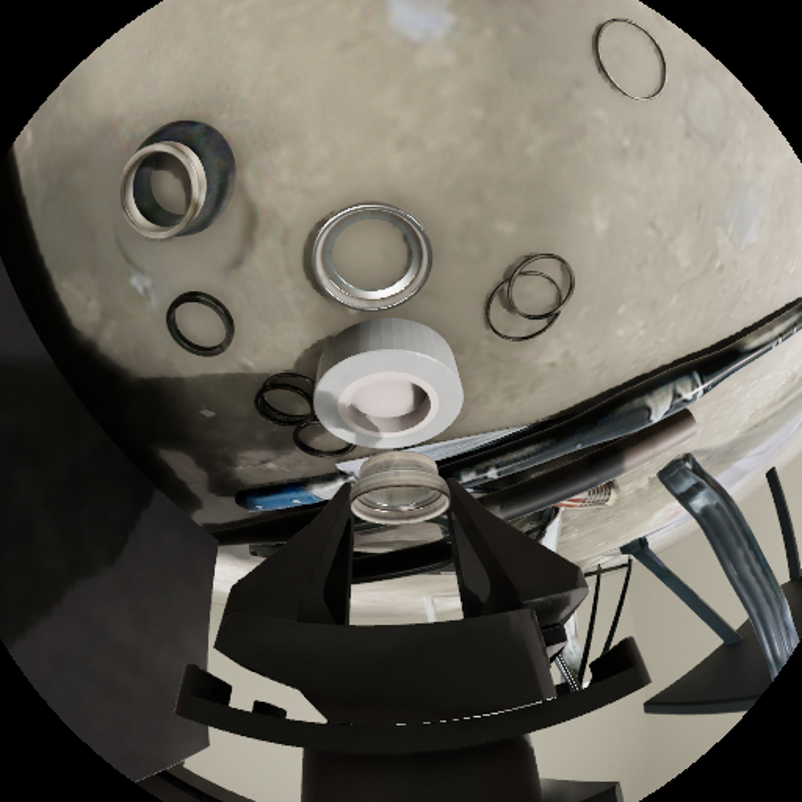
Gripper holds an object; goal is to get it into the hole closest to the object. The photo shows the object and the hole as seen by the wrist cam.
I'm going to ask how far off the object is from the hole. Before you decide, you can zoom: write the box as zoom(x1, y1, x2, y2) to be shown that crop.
zoom(250, 330, 490, 570)
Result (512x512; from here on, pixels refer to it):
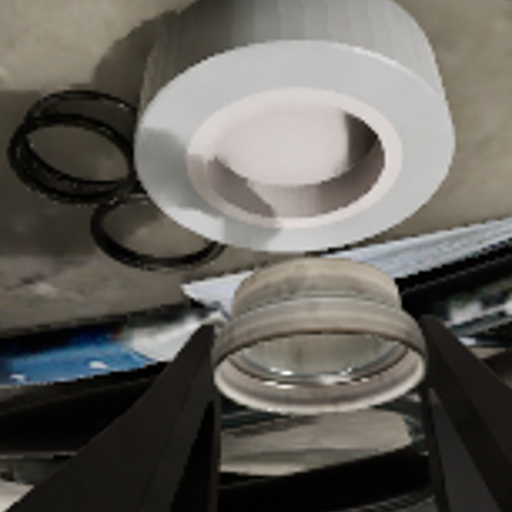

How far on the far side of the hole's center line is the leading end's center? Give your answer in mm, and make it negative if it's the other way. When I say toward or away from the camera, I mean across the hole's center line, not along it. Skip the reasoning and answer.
5.0

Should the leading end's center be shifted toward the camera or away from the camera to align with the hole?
toward

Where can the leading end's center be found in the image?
(315, 300)

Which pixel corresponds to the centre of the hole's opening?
(294, 166)

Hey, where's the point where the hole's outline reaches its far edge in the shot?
(298, 218)

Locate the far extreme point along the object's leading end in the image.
(317, 336)

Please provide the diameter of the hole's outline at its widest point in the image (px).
181

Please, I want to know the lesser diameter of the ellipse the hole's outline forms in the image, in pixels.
116

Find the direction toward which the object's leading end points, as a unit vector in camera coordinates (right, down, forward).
[-0.05, -0.75, 0.66]

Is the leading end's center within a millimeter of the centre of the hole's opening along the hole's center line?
no

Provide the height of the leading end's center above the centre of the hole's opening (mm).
31.5

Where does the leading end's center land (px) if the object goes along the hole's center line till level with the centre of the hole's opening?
(307, 179)
